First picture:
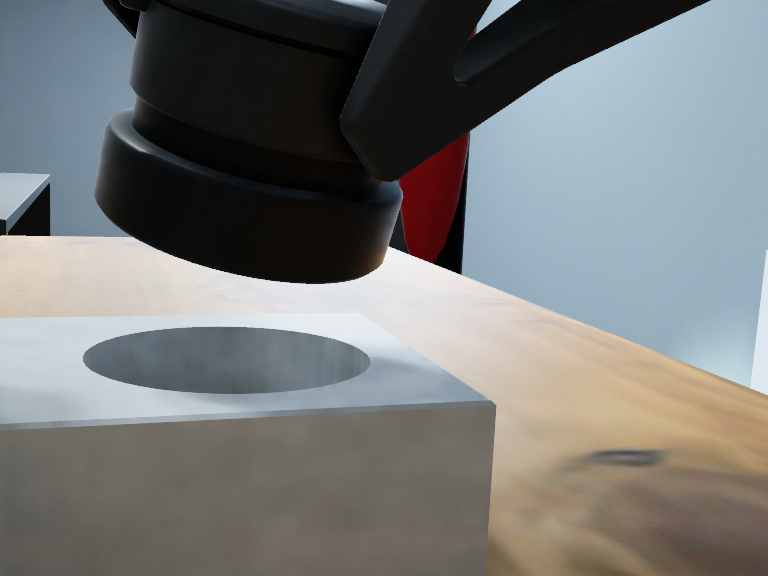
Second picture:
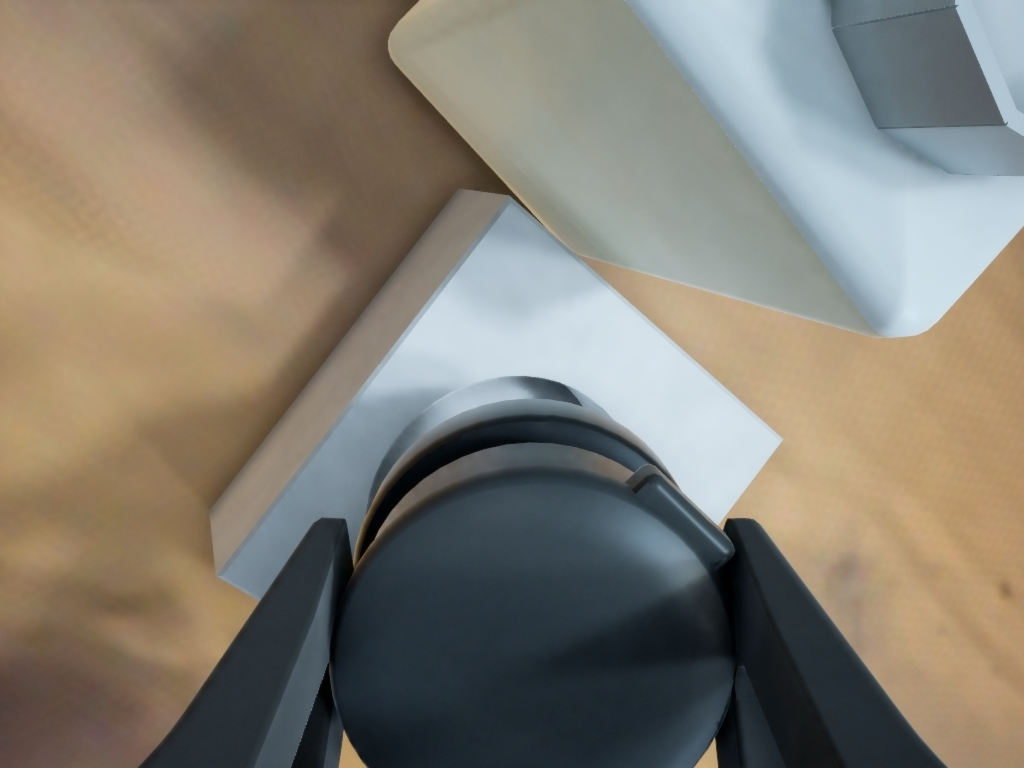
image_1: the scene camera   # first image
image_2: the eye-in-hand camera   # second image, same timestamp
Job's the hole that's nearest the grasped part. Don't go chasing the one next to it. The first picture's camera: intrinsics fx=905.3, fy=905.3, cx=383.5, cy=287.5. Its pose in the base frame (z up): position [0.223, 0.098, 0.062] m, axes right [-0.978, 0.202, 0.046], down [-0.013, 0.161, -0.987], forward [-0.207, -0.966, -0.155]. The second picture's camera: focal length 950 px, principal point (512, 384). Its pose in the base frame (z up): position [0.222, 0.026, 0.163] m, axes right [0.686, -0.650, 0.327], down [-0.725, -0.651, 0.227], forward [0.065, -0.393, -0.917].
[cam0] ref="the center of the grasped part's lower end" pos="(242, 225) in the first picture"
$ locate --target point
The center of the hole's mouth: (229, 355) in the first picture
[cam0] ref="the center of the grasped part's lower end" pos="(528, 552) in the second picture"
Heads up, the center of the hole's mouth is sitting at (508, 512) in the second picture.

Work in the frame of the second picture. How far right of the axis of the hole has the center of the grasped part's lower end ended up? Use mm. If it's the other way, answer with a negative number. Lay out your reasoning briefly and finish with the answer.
Leading end at (528, 552), hole at (508, 512)
Gap along the axis ≈ 21.5 mm
Pushed straight in, it lands at (481, 499)
Its miss has a component of 27.7 px left
Scale that way ≈ 6.02 px/mm
Offset = 27.7 / 6.02 = 4.6 mm
So: -4.6
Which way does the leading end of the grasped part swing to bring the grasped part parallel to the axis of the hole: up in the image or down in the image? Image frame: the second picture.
Up
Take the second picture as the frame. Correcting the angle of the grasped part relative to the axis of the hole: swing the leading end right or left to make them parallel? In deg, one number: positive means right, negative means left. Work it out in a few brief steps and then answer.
Leading end at (528, 552)
30 mm back along its center line: (545, 655)
If it were straight, that would be at (623, 660)
The difference has a component of 74.4 px left
At about 8.74 px/mm, that's 74.4 / 8.74 = 8.5 mm
Its back end leans asin(8.5 / 30) = 16° that way, so its leading end points right
So: -16
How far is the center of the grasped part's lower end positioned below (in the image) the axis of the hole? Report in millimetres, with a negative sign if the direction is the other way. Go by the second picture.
-2.9
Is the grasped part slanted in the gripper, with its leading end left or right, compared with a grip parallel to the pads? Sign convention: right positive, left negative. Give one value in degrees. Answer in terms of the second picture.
-2
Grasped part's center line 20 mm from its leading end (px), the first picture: (271, 97)
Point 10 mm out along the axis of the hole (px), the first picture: (230, 294)
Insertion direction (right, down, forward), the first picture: [-0.05, 0.99, 0.16]
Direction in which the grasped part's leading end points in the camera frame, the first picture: [-0.26, 0.91, 0.34]
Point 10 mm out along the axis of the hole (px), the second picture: (530, 535)
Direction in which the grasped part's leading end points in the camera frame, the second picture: [-0.05, -0.19, 0.98]
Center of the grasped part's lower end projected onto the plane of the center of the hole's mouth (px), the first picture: (239, 362)
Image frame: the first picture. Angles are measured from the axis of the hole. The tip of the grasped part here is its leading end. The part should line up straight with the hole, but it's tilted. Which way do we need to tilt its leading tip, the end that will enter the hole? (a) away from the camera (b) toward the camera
b
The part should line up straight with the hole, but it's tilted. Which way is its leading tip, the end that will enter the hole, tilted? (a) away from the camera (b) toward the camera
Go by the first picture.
a
